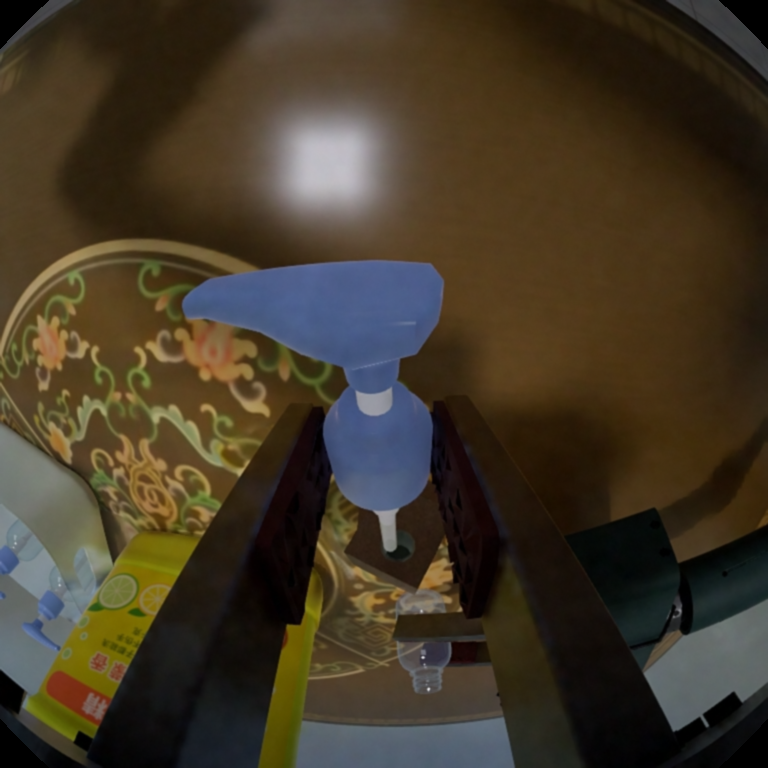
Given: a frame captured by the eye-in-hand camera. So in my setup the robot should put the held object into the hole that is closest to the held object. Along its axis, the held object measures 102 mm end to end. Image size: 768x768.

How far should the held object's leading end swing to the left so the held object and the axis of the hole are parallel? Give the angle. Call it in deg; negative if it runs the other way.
0
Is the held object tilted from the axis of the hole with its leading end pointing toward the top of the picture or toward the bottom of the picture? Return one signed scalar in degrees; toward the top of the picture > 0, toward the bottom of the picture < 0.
-5
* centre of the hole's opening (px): [397, 545]
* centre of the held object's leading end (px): [390, 545]
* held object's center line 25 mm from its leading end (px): [387, 521]
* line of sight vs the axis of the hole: 12°
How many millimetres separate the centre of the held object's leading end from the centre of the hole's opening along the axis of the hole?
Hard to tell when looking along the axis: roughly 0 to 11 mm. A side view would help.
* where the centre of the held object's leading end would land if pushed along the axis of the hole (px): [390, 545]
